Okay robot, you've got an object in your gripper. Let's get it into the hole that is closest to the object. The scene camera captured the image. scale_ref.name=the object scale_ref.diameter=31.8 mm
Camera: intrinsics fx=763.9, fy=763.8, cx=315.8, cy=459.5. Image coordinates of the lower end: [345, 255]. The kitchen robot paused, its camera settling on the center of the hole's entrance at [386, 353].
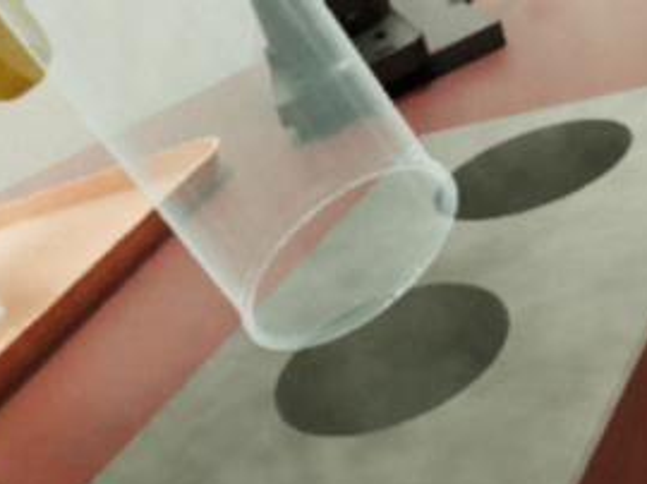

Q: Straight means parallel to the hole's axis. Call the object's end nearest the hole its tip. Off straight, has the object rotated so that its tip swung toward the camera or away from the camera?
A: Away from the camera
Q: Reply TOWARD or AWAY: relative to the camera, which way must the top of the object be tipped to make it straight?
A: AWAY
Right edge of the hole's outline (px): [502, 301]
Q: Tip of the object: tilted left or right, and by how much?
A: Right by 12°
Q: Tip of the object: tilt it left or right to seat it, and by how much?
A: Left by 12°
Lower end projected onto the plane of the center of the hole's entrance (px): [387, 352]
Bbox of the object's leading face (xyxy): [247, 164, 459, 353]
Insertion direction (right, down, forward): [0.40, 0.72, 0.57]
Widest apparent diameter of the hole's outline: 252 px
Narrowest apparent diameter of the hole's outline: 125 px
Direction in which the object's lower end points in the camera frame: [0.56, 0.55, 0.62]
